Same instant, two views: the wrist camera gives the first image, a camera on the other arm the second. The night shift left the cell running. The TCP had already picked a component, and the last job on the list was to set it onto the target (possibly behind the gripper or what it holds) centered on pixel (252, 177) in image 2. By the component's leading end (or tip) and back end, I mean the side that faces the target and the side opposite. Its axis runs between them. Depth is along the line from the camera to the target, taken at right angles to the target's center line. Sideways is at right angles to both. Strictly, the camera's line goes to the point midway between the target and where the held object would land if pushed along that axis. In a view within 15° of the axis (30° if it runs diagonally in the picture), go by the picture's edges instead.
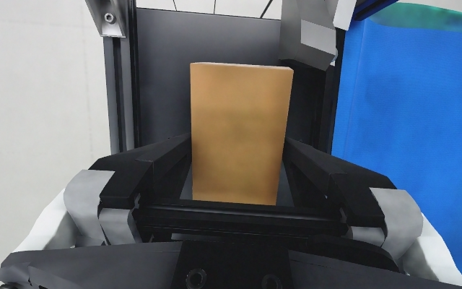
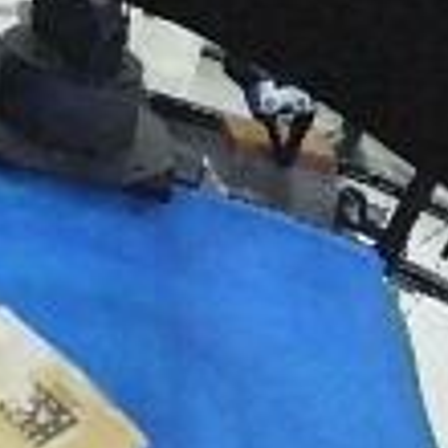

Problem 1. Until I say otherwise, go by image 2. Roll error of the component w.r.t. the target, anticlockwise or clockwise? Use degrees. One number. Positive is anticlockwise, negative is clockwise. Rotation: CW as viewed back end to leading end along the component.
-1
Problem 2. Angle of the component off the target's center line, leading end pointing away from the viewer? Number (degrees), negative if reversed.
-3
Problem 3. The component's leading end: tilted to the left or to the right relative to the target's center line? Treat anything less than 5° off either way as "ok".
Right
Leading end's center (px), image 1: (240, 134)
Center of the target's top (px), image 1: (228, 143)
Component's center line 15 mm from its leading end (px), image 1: (240, 140)
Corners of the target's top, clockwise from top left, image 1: (136, 6), (323, 20), (298, 248), (146, 251)
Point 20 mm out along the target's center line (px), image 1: (230, 148)
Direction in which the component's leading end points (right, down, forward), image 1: [0.05, -0.35, 0.94]
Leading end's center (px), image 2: (277, 160)
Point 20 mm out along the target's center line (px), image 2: (258, 162)
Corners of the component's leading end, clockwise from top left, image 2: (220, 138), (317, 157), (334, 184), (233, 163)
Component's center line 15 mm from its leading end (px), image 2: (279, 146)
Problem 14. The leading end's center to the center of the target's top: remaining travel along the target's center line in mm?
Can't tell exactly from this far: roughly 0 to 74 mm. A closer look would help.
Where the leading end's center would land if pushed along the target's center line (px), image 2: (266, 185)
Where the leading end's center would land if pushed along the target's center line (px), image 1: (236, 129)
